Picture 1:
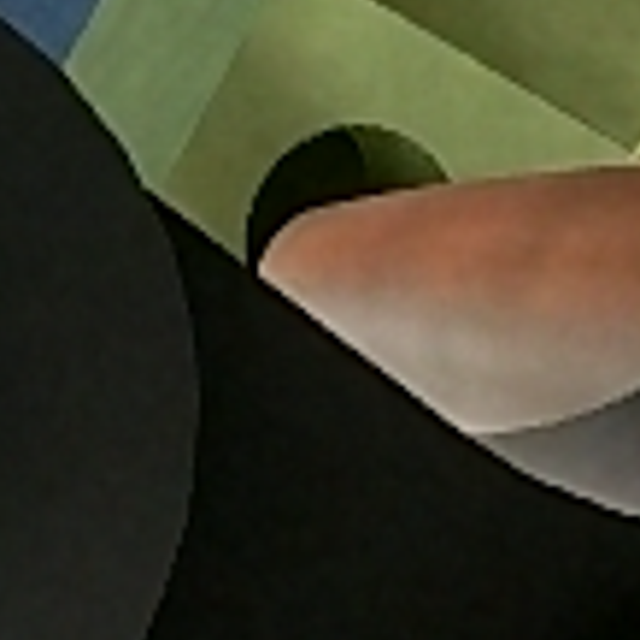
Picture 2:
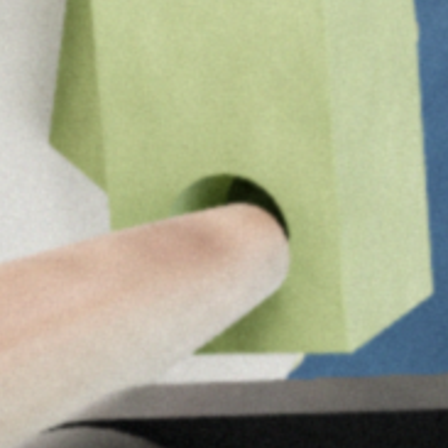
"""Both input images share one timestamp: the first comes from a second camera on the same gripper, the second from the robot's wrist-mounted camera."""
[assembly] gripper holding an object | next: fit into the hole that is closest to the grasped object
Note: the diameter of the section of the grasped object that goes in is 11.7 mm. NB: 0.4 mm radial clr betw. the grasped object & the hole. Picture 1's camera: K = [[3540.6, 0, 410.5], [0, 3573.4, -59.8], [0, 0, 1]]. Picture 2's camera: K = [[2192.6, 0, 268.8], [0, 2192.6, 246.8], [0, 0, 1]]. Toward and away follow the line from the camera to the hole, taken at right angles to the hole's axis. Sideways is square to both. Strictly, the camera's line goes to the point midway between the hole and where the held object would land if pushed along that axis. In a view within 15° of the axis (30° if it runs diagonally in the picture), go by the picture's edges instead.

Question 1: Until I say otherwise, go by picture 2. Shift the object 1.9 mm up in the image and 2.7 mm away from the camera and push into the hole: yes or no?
No. Swing the object's rear end 7° toward the camera, pivoting on its leading end. Then make that move, and slide it straight in.
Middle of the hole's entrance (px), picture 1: (354, 238)
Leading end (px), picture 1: (328, 291)
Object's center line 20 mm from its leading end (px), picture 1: (454, 308)
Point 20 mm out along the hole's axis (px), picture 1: (471, 295)
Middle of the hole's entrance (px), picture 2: (226, 239)
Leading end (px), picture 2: (250, 249)
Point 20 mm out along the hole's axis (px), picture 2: (150, 274)
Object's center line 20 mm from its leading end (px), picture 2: (153, 294)
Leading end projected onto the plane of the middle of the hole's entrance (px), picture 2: (258, 245)
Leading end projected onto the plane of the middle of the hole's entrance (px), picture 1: (316, 284)
